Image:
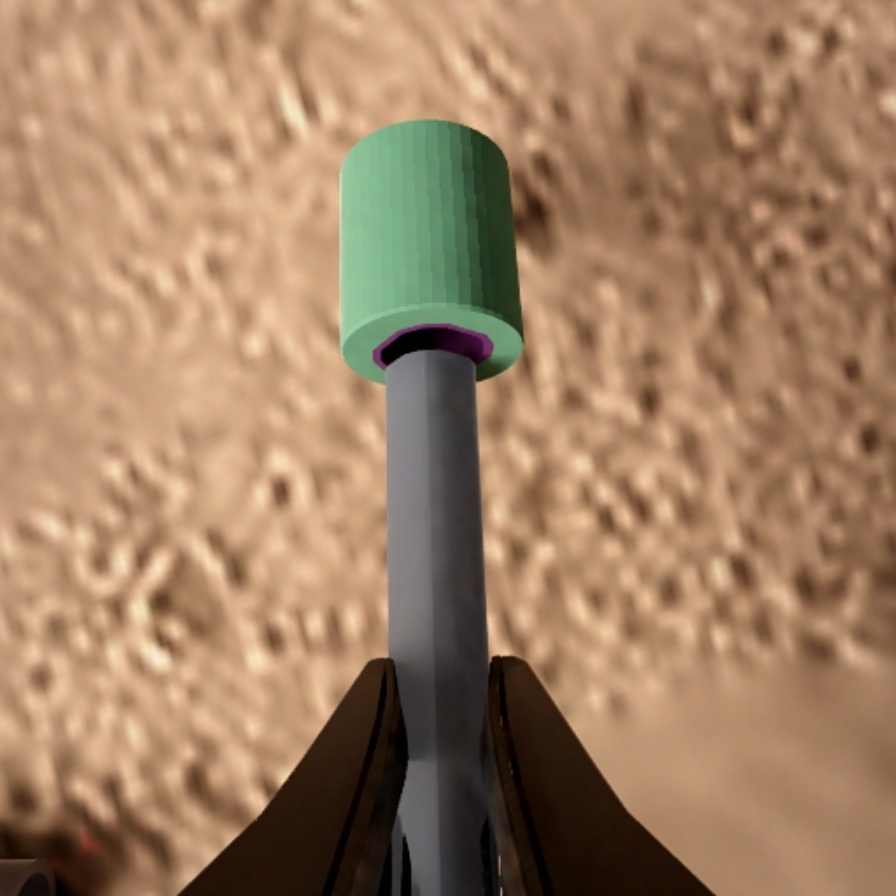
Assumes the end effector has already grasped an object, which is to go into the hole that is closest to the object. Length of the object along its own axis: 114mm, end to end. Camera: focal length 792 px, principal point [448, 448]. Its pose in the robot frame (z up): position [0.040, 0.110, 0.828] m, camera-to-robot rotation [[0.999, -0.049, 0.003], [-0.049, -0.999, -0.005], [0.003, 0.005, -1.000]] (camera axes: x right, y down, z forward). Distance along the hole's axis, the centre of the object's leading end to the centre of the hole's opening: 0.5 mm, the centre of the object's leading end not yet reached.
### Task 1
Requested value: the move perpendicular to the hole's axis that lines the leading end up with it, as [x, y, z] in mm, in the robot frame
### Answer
[0.5, 1.4, 3.8]
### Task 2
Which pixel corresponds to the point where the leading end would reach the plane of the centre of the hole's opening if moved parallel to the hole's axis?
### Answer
[429, 366]
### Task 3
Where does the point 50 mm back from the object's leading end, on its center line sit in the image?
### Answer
[441, 756]
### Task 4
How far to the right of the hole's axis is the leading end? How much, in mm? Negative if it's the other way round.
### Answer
-0.5
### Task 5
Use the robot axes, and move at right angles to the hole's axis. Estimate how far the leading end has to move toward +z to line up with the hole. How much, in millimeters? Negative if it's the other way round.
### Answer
3.8
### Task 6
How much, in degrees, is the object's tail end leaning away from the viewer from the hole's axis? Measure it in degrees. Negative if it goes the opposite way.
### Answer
0.7
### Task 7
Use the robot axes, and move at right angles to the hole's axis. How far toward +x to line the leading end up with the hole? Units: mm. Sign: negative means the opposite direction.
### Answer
0.5
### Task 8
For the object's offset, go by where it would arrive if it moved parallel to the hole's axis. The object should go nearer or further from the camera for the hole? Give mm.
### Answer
Nearer, 4.0 mm.
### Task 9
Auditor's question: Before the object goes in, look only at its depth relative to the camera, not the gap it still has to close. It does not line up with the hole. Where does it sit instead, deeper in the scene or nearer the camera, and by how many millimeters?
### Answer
Deeper in the scene, 4.0 mm
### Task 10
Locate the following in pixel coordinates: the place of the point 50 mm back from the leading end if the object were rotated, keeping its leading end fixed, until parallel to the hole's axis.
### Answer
[447, 756]
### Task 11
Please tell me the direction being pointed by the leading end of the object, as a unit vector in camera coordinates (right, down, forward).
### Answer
[-0.03, -0.95, 0.32]
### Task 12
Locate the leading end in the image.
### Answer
[430, 369]
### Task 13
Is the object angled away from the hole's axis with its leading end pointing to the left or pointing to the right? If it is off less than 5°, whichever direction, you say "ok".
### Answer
ok
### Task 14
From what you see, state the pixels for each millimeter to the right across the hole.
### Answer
7.5
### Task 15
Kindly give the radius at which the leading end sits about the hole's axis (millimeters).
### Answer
4.1 mm
